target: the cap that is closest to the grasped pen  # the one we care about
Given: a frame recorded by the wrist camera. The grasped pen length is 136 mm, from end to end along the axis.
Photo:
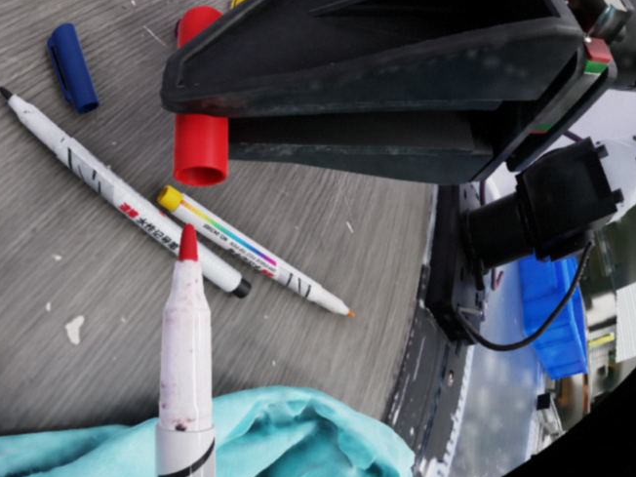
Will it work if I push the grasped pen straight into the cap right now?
No. Move the grasped pen 1.9 mm right and 2.2 mm away from the camera. Then guide it straight in.
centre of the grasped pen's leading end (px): (188, 223)
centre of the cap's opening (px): (200, 177)
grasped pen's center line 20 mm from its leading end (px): (186, 335)
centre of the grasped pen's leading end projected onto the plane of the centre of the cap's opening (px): (190, 172)
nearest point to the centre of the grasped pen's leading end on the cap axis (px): (199, 227)
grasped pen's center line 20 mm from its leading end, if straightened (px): (186, 335)
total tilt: 0°
